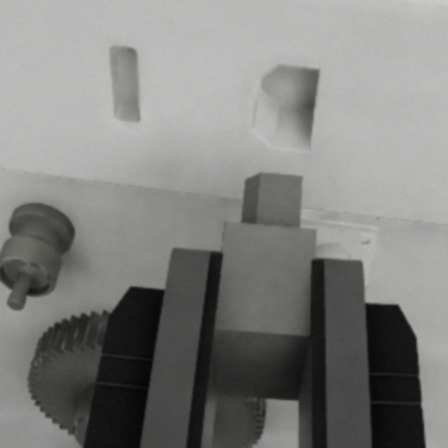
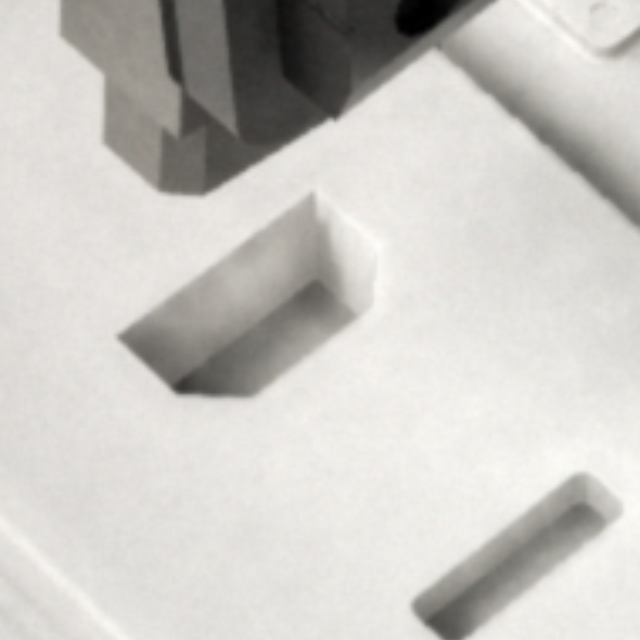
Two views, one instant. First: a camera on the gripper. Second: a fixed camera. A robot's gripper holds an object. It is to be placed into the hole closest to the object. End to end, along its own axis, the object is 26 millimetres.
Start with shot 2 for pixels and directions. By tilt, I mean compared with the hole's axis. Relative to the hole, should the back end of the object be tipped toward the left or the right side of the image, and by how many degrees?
Toward the left side, 3.3 degrees
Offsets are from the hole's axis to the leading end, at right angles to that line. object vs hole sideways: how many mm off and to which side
1.6 mm, left
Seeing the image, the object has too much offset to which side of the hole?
The left
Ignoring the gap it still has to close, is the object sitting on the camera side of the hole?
Yes
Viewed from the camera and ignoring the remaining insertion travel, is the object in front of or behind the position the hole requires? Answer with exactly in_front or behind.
in_front
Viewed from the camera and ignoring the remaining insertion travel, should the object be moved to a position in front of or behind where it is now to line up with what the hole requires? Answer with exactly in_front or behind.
behind
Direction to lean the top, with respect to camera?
Toward the camera.
